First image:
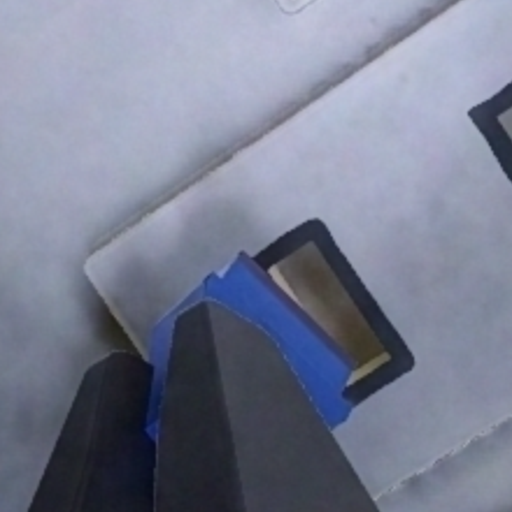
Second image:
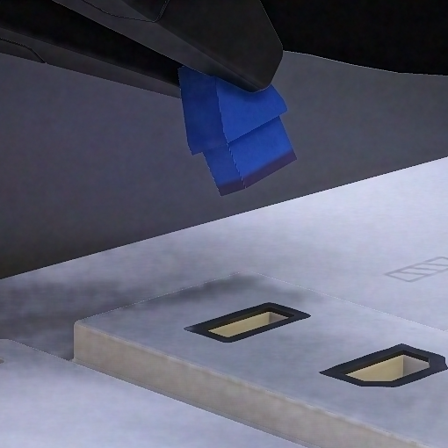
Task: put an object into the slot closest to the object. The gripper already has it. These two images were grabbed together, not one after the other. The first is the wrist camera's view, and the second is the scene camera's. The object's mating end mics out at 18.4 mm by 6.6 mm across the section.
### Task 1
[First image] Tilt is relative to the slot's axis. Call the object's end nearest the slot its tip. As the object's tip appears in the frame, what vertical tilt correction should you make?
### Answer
Tip tilted down
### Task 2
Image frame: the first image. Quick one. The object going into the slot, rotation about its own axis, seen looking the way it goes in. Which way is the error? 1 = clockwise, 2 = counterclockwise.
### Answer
2
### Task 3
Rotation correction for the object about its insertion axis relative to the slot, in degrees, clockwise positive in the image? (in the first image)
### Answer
+10
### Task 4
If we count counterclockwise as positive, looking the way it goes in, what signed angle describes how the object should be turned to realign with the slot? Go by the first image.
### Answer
-10°
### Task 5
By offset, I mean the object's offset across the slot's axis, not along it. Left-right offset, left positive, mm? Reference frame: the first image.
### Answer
4.1 mm
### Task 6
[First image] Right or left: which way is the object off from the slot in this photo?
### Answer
It's off to the left.
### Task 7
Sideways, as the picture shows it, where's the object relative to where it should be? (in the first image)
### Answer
Too far left
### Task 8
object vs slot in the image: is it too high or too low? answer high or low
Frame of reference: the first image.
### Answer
high
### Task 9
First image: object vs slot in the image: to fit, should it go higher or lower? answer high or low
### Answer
low
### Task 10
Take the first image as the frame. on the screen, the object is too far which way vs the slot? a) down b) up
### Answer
b
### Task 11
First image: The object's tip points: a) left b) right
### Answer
b
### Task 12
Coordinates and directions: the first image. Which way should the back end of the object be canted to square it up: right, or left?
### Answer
It should be canted right.
